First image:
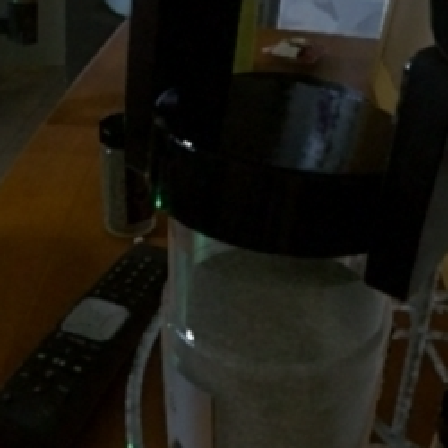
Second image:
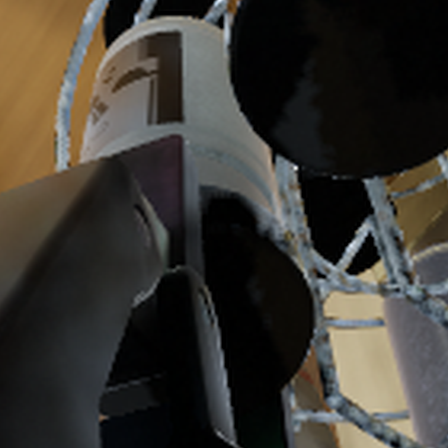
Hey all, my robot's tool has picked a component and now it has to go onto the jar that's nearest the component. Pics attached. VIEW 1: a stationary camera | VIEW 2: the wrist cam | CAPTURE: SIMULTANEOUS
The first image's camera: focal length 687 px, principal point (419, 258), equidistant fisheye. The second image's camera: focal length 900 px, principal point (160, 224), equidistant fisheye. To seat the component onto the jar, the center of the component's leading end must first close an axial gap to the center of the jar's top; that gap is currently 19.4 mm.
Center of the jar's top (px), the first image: (278, 291)
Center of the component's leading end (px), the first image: (280, 189)
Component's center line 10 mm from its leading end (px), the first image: (290, 134)
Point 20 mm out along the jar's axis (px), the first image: (287, 192)
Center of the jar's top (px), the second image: (176, 242)
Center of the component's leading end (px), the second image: (176, 293)
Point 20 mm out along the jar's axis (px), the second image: (175, 305)
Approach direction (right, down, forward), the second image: [0.02, -0.54, 0.84]
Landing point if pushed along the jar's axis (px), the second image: (177, 233)
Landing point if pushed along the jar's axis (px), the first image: (272, 284)
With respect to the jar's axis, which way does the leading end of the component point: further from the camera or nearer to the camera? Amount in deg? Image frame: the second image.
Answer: 0 degrees
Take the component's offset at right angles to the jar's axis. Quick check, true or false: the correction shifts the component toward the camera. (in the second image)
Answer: False
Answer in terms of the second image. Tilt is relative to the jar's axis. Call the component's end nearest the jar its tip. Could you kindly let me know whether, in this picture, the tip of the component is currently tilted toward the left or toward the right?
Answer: The tip is tilted toward the left.
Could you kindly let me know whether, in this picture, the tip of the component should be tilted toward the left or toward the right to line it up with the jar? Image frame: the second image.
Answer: The tip should be tilted toward the right.
